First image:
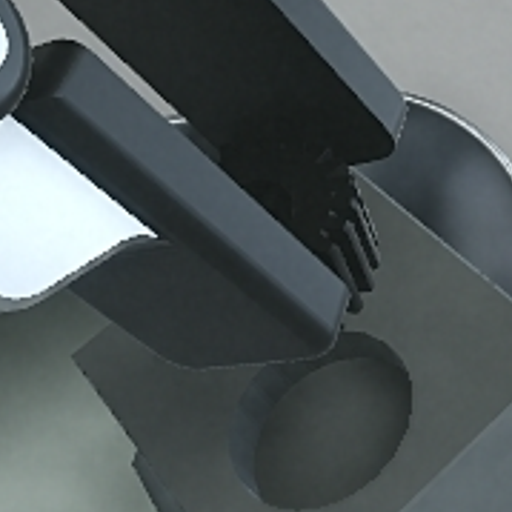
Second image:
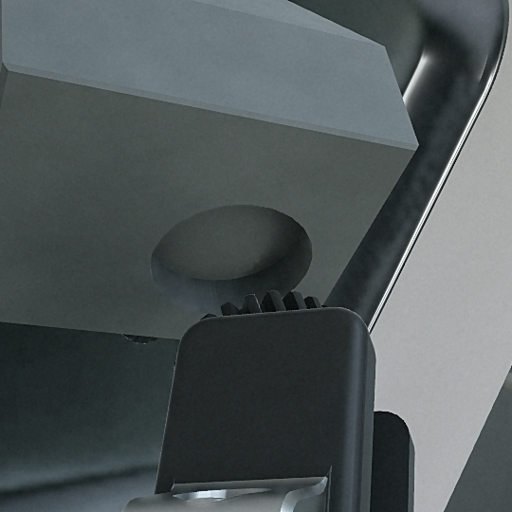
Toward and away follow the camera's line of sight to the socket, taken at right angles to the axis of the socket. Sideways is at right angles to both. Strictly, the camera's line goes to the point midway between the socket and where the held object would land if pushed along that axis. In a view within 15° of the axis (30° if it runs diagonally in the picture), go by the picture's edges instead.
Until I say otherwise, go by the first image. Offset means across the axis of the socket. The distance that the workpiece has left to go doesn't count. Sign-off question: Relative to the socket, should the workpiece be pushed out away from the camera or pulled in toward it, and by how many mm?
In toward the camera, 3 mm
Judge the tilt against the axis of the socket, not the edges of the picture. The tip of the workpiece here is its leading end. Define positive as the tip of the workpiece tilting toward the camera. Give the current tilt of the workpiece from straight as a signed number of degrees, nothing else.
-6
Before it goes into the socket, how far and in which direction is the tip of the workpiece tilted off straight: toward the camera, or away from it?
6° away from the camera
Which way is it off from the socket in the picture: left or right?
Right
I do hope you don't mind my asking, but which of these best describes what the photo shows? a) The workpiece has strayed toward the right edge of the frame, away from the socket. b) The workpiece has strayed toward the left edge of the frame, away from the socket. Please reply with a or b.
a
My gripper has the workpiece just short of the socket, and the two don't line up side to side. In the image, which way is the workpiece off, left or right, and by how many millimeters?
Right, 7 mm
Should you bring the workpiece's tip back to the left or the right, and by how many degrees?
The right, 5°
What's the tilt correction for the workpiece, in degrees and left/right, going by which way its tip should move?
5° right
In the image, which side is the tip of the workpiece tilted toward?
Left
